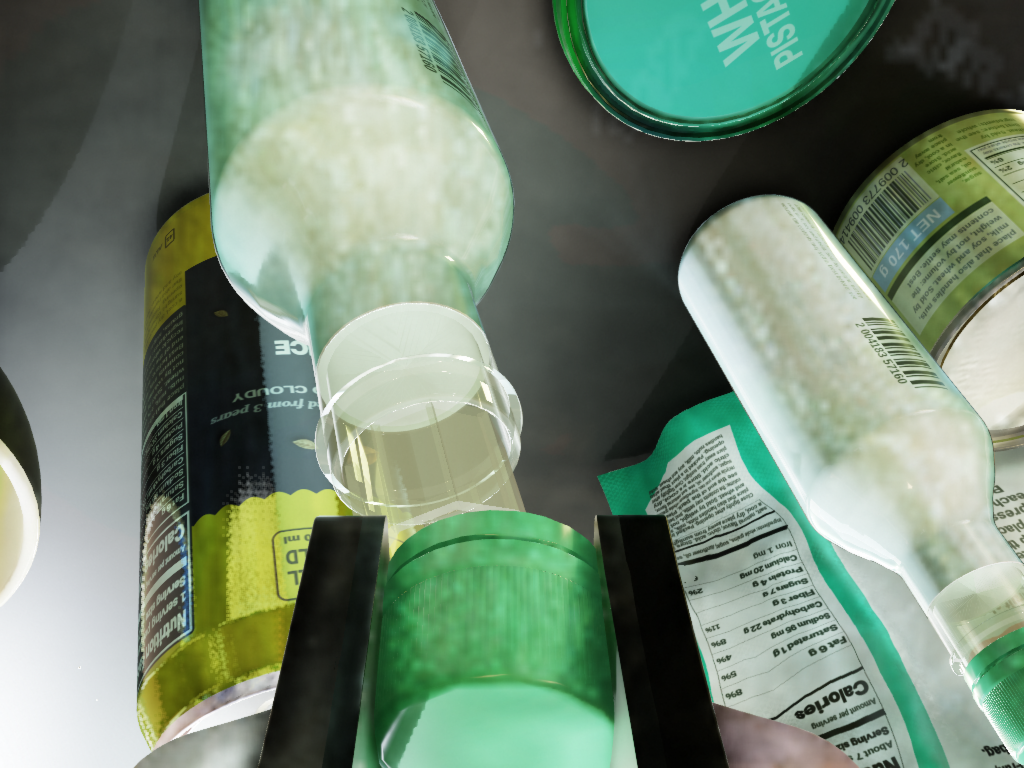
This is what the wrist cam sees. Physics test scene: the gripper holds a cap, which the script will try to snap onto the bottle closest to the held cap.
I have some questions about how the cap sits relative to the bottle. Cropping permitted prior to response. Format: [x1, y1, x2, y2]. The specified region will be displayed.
[350, 200, 820, 670]
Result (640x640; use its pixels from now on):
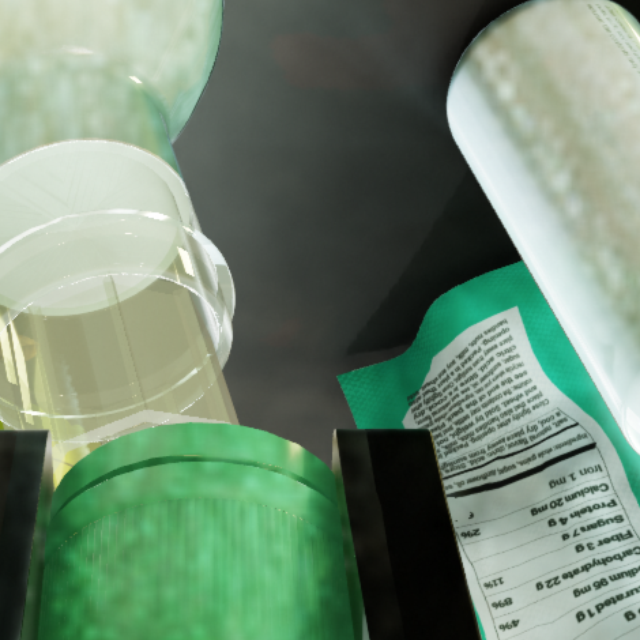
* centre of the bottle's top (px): [138, 488]
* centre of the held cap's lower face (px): [199, 524]
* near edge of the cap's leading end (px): [178, 421]
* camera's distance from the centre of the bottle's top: 11.8 cm
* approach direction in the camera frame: [-0.24, -0.68, 0.69]
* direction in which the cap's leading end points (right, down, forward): [-0.02, -0.65, 0.76]
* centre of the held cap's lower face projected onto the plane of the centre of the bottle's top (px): [183, 466]
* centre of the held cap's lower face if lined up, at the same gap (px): [153, 546]
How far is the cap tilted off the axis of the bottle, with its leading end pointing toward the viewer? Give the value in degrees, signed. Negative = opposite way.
-6
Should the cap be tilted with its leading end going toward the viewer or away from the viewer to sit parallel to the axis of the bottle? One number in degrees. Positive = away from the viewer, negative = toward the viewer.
-6
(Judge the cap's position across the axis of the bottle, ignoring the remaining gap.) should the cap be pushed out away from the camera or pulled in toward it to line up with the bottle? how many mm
pushed out away from the camera, 1.3 mm
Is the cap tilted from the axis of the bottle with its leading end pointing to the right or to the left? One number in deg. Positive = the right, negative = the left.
12
